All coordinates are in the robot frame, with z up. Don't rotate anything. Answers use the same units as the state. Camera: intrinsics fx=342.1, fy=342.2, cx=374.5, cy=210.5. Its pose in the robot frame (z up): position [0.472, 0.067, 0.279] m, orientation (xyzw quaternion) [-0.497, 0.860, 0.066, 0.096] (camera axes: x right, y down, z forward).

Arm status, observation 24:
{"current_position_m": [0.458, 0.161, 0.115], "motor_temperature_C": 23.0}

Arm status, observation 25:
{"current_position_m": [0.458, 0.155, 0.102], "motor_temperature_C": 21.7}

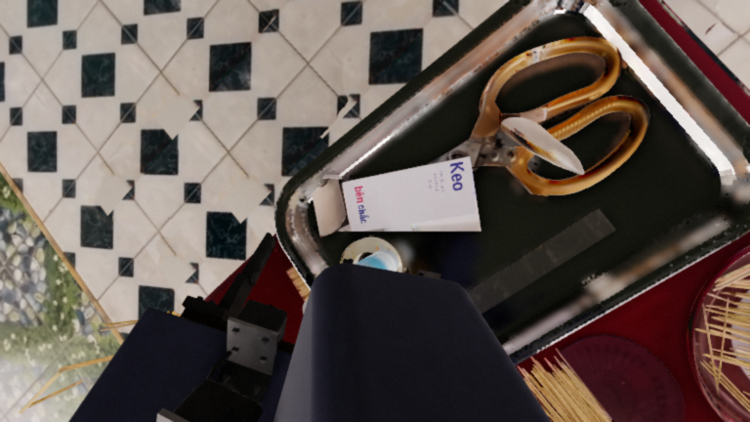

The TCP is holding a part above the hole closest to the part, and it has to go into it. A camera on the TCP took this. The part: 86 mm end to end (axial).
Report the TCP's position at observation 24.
[0.458, 0.161, 0.115]

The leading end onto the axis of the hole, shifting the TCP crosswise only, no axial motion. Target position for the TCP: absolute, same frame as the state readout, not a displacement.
[0.459, 0.172, 0.102]

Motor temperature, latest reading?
21.7 C
